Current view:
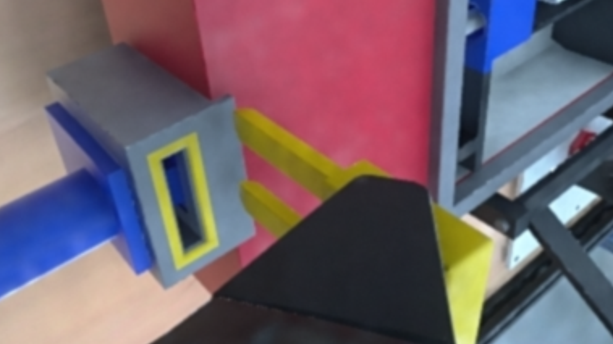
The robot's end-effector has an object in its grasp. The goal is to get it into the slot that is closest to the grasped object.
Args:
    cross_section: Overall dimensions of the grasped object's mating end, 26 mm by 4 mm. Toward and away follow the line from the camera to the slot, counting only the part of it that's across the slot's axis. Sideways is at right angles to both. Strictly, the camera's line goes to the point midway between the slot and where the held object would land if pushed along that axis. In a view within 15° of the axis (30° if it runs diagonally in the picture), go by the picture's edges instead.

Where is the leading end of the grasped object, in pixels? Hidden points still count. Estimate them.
(238, 154)
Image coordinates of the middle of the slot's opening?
(185, 204)
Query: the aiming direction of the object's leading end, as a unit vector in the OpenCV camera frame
[-0.60, -0.39, 0.70]
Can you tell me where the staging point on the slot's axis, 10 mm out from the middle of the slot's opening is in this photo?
(210, 227)
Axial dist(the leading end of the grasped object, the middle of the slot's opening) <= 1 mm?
No
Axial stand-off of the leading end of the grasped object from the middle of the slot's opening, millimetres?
3.4 mm
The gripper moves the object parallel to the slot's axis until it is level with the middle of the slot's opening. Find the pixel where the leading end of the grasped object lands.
(230, 147)
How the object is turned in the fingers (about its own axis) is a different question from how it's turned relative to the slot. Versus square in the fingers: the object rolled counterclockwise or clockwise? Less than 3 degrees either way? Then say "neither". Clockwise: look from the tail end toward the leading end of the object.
Clockwise
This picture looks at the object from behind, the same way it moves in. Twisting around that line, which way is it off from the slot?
Clockwise.
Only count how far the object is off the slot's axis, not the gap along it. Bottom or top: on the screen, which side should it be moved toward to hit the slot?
bottom
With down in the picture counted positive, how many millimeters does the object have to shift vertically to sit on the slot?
16.0 mm
